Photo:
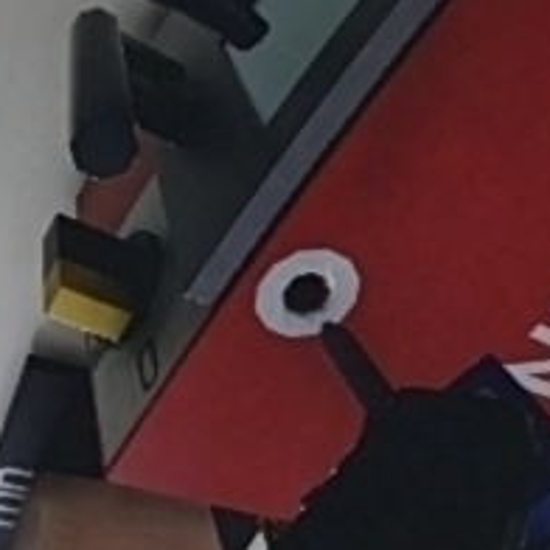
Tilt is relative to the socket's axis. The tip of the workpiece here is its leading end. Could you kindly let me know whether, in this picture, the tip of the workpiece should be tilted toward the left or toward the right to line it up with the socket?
The tip should be tilted toward the right.
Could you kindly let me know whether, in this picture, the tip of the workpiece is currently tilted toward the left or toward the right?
The tip is tilted toward the left.
